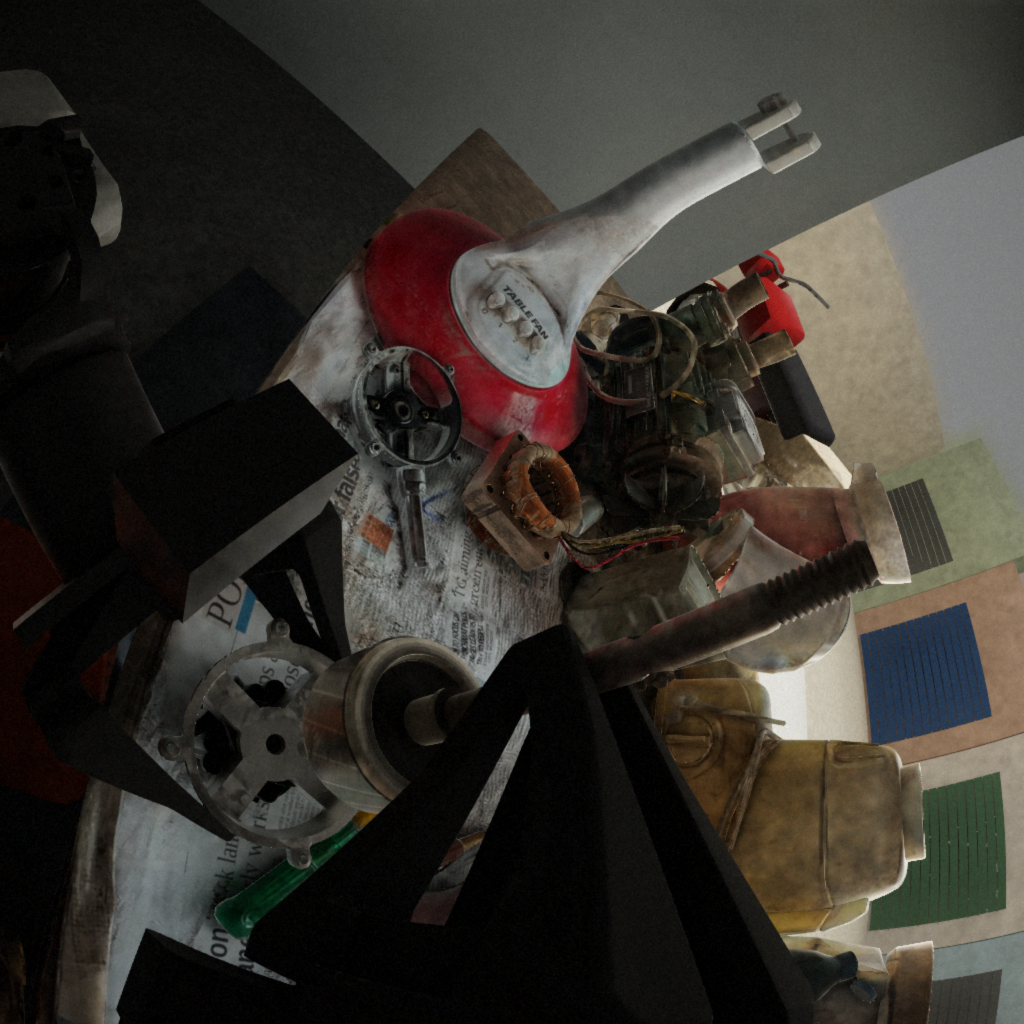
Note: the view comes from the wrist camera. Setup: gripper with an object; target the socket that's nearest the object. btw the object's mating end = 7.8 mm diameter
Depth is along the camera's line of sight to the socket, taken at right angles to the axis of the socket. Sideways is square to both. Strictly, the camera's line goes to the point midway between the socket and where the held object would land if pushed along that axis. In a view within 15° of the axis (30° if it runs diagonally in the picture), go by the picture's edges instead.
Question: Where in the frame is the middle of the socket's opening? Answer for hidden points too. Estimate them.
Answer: (275, 744)
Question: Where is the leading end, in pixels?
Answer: (307, 748)
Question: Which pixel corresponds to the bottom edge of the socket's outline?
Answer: (274, 754)
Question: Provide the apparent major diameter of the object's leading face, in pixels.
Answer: 23 px
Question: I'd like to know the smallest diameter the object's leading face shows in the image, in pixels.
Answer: 19 px
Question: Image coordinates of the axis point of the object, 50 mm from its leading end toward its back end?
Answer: (389, 730)
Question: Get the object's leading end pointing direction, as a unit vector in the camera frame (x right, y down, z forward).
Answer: [-0.73, 0.43, 0.53]
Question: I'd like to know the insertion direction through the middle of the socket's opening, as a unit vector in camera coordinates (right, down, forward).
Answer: [-0.73, 0.31, 0.61]
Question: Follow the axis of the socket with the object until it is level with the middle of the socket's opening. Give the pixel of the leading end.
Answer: (275, 743)
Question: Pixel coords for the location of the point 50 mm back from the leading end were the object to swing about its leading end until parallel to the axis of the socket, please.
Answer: (387, 756)
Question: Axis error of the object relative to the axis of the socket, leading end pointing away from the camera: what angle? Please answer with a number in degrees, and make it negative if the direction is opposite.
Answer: -1
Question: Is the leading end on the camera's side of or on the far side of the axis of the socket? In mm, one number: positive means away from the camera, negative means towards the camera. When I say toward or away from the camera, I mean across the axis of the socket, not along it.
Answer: 0
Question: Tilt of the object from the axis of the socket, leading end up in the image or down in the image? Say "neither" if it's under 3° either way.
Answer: Down
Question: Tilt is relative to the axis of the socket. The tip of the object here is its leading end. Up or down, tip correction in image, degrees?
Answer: Up 8°
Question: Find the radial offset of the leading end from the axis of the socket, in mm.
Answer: 0 mm
